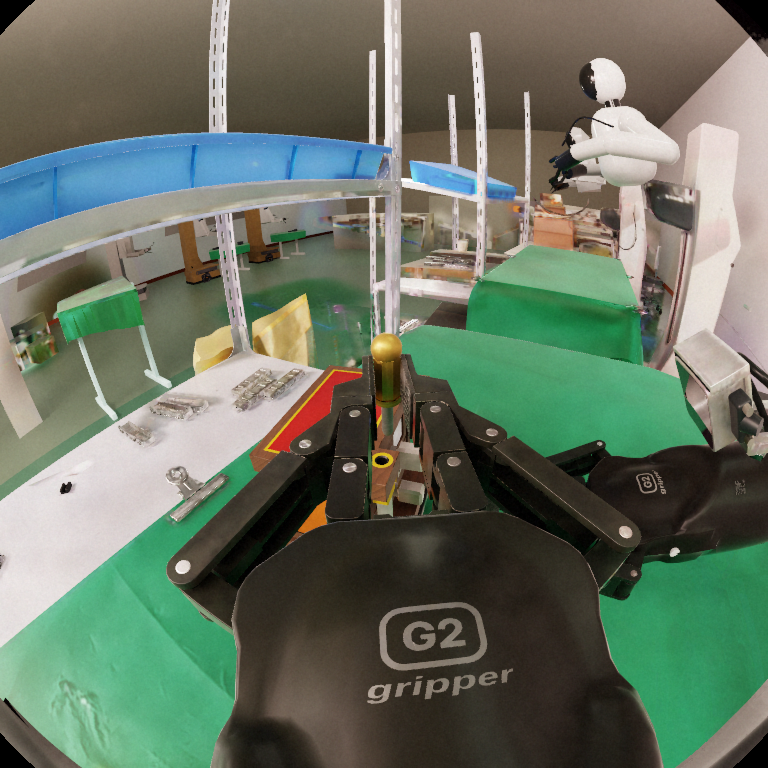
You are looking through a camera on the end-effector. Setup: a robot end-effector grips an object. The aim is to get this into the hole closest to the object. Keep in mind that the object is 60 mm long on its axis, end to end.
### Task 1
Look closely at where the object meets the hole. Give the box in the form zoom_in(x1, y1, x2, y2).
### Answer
zoom_in(300, 370, 430, 500)
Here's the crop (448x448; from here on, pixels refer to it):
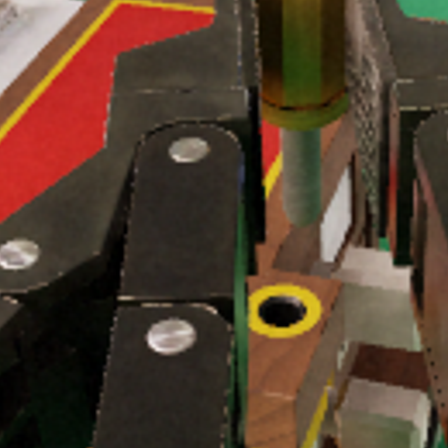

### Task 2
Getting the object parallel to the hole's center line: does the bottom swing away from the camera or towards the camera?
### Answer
Towards

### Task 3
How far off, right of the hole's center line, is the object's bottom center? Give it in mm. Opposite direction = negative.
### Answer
+4.0

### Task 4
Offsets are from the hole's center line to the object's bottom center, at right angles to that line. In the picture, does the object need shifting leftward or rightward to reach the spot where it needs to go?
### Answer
It needs shifting leftward.

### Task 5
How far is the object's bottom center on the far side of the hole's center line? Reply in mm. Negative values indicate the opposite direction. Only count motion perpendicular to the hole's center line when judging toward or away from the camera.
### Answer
-1.7

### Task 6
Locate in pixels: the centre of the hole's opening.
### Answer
[281, 310]

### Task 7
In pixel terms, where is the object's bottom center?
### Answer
[302, 218]

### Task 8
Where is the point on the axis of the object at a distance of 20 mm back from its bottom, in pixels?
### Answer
[300, 120]

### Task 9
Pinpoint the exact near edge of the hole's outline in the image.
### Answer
[282, 325]

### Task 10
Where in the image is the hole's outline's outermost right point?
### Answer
[303, 309]

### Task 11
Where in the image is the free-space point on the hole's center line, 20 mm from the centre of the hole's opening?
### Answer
[276, 214]

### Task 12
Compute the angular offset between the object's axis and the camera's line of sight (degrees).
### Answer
44

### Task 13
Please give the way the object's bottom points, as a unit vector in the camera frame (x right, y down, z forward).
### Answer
[0.02, 0.79, 0.61]

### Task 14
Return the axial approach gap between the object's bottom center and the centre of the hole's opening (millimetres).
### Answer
20.4

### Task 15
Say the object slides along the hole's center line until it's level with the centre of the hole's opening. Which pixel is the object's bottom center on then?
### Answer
[306, 316]
